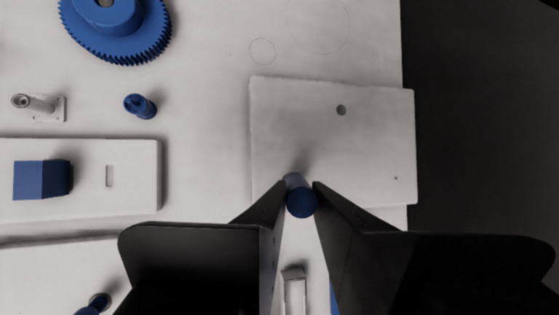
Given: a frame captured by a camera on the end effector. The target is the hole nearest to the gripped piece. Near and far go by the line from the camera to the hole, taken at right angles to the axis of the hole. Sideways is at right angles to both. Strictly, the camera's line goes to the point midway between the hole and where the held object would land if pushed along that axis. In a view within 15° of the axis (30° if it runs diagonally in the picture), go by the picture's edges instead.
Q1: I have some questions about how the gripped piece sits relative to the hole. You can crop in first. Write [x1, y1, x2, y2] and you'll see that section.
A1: [240, 120, 340, 220]
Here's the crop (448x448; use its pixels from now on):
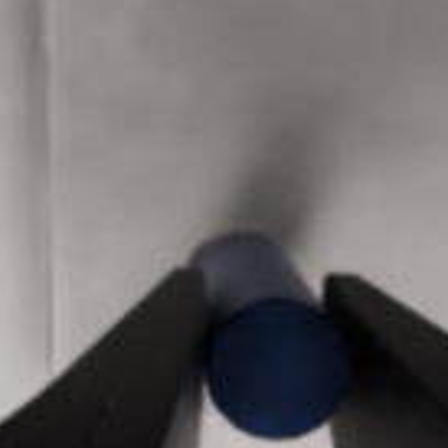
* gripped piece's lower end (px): [245, 277]
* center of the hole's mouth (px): [232, 280]
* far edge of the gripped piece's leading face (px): [289, 295]
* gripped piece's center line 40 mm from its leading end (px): [272, 346]
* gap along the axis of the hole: 0.26 cm
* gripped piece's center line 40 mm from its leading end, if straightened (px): [344, 312]
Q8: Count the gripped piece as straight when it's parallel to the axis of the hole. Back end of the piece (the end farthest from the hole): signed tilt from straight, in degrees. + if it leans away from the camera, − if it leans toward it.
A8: -10°
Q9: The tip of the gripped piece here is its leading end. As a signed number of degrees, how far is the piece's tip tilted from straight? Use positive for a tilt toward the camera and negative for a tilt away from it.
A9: -10°
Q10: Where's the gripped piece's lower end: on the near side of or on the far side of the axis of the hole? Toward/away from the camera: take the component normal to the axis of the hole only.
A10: far side
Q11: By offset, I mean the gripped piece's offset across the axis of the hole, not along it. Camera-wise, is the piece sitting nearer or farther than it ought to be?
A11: farther
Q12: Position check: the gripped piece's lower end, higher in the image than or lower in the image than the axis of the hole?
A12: higher
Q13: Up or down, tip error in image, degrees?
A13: Up 10°
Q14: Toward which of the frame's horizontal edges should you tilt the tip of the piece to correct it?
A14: Toward the bottom edge
